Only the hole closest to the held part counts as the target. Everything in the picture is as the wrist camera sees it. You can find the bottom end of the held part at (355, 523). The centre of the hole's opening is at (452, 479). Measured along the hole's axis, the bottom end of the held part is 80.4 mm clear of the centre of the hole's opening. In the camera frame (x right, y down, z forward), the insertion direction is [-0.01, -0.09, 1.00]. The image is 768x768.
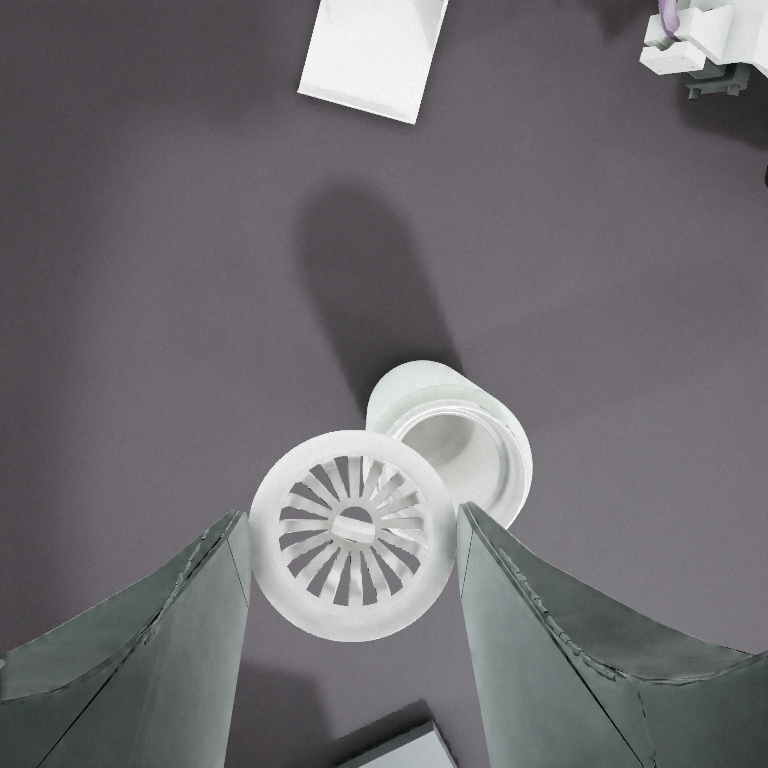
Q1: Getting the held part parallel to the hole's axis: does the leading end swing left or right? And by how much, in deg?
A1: 0.2° left
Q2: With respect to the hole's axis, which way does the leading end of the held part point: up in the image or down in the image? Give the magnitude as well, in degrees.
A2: 7.7° down
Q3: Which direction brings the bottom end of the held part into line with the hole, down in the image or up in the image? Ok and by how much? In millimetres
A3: 7.9 mm down
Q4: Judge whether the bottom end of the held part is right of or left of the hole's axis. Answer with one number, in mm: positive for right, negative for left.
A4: -30.3
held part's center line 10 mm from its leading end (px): (353, 530)
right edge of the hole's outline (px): (524, 479)
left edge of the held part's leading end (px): (286, 523)
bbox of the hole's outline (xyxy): [381, 408, 523, 548]
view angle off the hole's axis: 13.8°
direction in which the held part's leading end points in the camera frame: [-0.01, 0.04, 1.00]
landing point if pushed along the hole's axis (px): (361, 456)
